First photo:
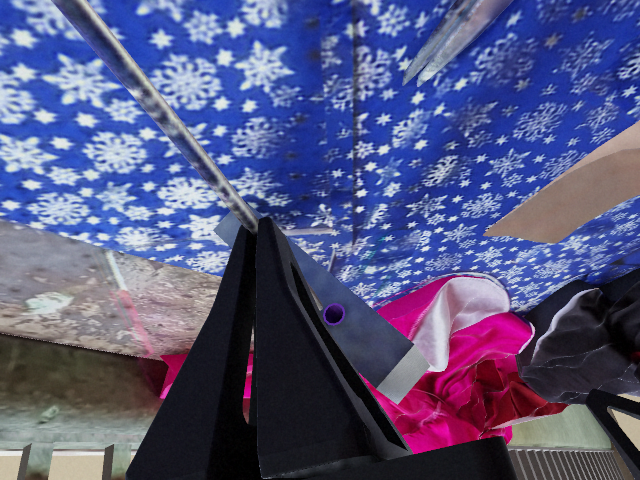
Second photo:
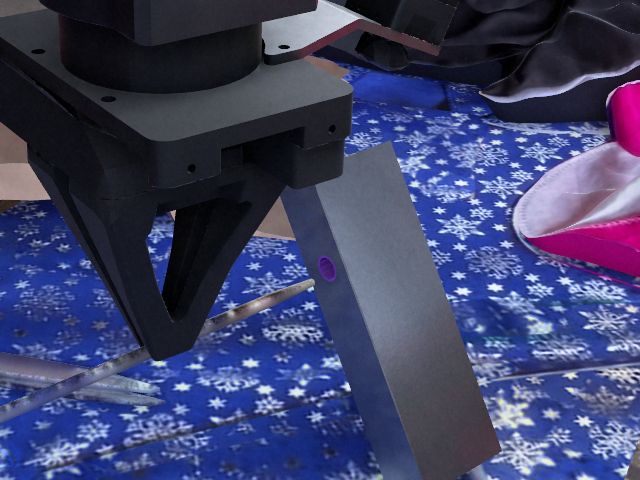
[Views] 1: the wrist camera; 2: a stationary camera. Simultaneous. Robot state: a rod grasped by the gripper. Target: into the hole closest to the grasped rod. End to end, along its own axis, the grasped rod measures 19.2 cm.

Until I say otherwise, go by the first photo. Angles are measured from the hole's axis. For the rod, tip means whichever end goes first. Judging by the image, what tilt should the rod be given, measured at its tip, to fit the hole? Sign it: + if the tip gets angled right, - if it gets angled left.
3°
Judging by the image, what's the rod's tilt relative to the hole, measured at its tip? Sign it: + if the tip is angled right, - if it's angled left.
-3°
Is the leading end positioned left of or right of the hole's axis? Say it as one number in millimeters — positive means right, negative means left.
-3
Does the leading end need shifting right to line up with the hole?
Yes
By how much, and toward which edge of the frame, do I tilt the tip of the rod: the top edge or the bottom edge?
3° toward the top edge
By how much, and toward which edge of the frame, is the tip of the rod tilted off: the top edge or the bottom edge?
3° toward the bottom edge
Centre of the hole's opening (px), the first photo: (334, 314)
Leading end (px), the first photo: (320, 308)
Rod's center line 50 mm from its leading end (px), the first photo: (273, 250)
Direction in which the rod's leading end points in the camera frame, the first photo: [0.31, 0.49, 0.81]
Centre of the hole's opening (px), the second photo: (327, 268)
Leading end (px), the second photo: (314, 281)
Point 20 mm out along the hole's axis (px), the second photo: (283, 287)
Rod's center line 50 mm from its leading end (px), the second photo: (192, 333)
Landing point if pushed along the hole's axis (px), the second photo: (332, 273)
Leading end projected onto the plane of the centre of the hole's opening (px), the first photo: (327, 314)
